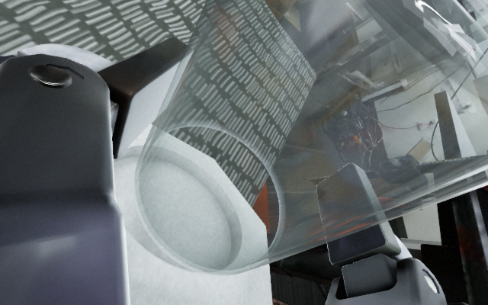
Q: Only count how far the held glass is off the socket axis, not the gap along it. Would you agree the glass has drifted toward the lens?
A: Yes
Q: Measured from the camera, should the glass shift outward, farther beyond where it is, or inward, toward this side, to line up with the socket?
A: Outward
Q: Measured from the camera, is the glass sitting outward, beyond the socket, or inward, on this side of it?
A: Inward
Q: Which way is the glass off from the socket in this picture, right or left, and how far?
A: Right, 8.7 mm
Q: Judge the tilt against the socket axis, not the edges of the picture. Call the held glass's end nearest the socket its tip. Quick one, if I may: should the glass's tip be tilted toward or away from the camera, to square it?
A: Toward
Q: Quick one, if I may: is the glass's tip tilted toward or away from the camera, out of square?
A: Away
